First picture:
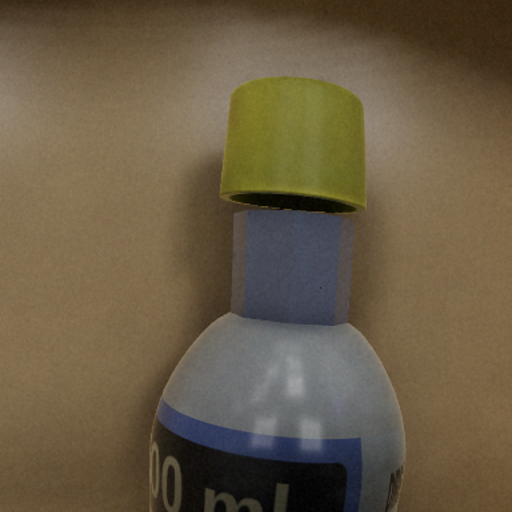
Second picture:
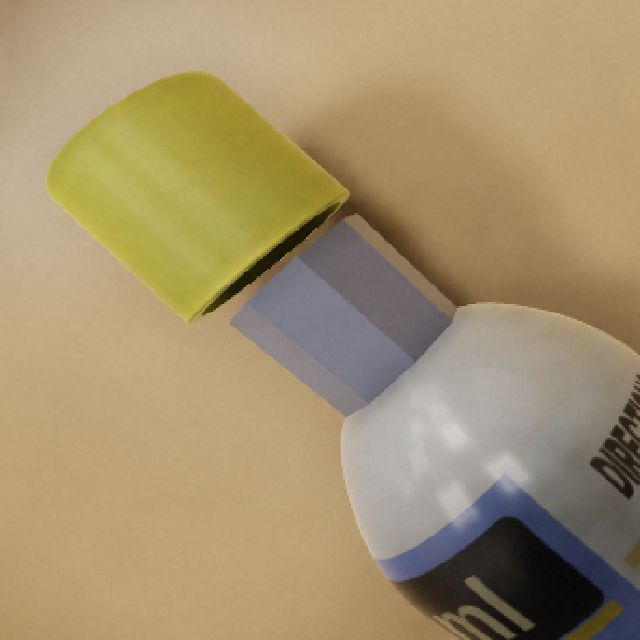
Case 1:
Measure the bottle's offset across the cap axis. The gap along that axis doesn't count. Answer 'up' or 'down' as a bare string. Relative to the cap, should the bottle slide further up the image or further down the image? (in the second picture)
down

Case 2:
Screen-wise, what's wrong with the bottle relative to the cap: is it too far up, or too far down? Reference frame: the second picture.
It's too far up on the screen.

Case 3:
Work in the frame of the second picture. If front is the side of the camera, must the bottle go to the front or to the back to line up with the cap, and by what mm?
To the front, 1 mm.

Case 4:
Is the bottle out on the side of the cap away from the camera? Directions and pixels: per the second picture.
Yes
